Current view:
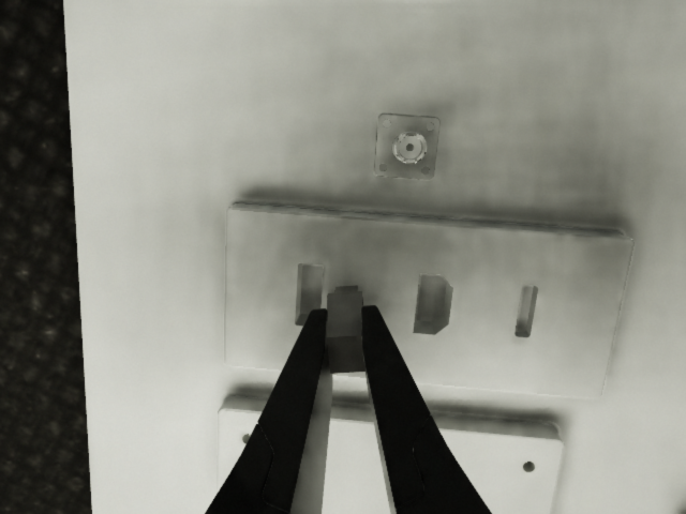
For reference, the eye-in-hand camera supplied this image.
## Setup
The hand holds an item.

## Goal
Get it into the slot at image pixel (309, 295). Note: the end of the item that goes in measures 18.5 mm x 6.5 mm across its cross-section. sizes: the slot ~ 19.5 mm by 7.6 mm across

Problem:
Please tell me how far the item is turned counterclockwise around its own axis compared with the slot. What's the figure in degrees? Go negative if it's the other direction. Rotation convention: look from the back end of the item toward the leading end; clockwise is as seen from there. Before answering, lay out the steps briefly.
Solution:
Across its leading end, its midline runs from [338, 316] to [360, 314]
Matched to the slot, that would run from [338, 314] to [360, 316]
So it's rolled about 9° counterclockwise
Answer: 9
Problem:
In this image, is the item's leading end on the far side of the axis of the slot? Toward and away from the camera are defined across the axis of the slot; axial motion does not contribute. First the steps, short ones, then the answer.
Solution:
Leading end at [349, 315], slot at [309, 295]
Gap along the axis ≈ 2.0 mm
Pushed straight in, it lands at [349, 313]
Its miss has a component of 7.2 px away from the camera
Scale that way ≈ 3.16 px/mm
Offset = 7.2 / 3.16 = 2.3 mm
Answer: Yes
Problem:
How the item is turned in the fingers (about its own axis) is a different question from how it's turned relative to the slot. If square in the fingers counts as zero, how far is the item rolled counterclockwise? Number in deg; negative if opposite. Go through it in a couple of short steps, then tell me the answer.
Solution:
Across its leading end, its midline runs from [338, 316] to [360, 314]
Square in the fingers, that would run from [338, 316] to [360, 314]
So it's rolled about 0°
Answer: 0
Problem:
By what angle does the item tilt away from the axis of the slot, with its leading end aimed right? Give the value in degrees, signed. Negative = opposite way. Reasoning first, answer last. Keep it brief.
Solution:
Leading end at [349, 315]
20 mm back along its center line: [346, 344]
If it were straight, that would be at [345, 342]
The difference has a component of 1.5 px right
At about 3.9 px/mm, that's 1.5 / 3.9 = 0.4 mm
Its back end leans asin(0.4 / 20) = 1° that way, so its leading end points left
Answer: -1
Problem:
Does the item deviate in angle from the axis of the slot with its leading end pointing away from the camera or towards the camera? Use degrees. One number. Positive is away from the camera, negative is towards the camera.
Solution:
-1
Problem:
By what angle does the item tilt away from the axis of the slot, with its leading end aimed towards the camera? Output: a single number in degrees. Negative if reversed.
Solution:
1
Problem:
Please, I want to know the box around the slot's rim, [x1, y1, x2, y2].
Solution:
[295, 263, 323, 327]
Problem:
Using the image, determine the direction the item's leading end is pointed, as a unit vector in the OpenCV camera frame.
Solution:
[0.04, -0.26, 0.97]
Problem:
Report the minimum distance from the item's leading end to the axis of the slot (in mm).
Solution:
13.2
